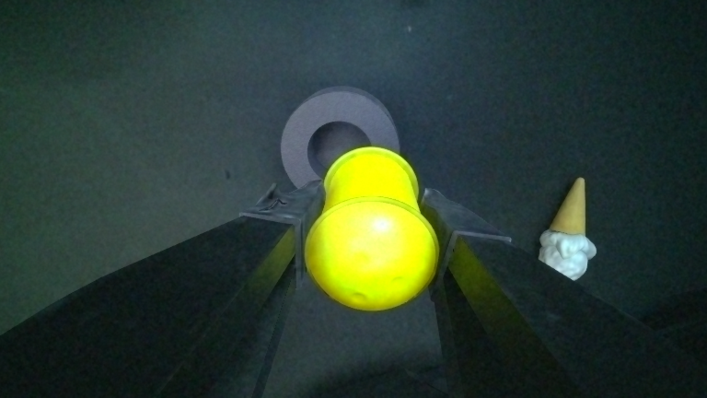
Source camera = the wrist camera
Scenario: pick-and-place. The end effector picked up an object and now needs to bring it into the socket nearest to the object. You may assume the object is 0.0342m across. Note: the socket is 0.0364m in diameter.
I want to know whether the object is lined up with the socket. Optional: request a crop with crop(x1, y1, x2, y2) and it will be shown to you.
crop(220, 30, 540, 350)
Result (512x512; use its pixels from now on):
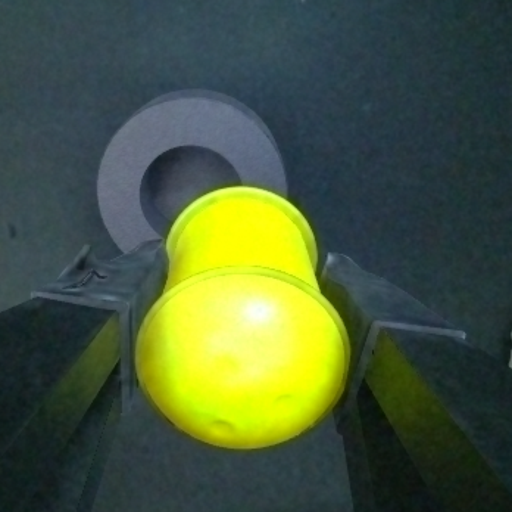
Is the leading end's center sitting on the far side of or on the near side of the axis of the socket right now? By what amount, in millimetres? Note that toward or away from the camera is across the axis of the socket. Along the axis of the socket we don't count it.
near side, 8.0 mm
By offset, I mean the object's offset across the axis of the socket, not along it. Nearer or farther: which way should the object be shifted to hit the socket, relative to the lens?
Farther
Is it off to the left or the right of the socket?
right
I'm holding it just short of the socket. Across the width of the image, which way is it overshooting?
To the right.
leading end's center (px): (240, 259)
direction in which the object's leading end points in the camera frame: [0.04, -0.41, 0.91]
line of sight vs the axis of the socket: 18 degrees
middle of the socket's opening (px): (191, 198)
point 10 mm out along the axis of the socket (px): (189, 207)
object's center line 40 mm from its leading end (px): (241, 361)
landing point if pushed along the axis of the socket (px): (238, 181)
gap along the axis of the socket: 65.9 mm
